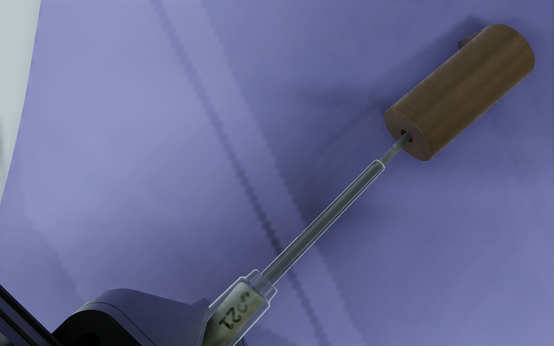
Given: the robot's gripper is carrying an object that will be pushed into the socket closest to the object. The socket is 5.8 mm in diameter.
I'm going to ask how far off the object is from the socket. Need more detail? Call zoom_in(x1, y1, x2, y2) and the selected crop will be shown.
zoom_in(320, 100, 440, 220)
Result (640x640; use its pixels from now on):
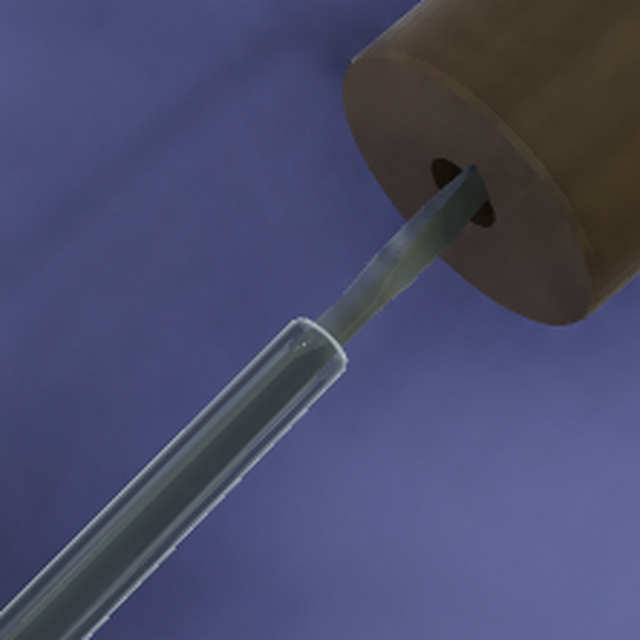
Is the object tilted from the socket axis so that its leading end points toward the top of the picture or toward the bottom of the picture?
up
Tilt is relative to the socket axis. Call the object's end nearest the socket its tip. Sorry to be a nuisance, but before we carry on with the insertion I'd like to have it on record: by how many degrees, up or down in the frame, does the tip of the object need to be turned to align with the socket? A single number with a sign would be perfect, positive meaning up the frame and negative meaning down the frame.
-5.0°
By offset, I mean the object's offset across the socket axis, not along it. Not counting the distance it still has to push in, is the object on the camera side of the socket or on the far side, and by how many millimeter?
On the camera side, 11.2 mm.
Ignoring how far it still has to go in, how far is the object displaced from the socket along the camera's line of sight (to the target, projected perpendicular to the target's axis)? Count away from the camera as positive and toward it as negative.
-11.2 mm
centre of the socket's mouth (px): (462, 192)
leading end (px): (480, 180)
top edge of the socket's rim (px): (433, 160)
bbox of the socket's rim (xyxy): [431, 158, 494, 227]
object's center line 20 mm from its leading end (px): (259, 405)
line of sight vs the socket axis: 68.2 degrees
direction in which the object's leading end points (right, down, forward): [0.71, -0.69, 0.16]
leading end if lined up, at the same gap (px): (428, 222)
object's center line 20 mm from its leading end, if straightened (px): (239, 384)
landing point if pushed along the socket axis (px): (516, 149)
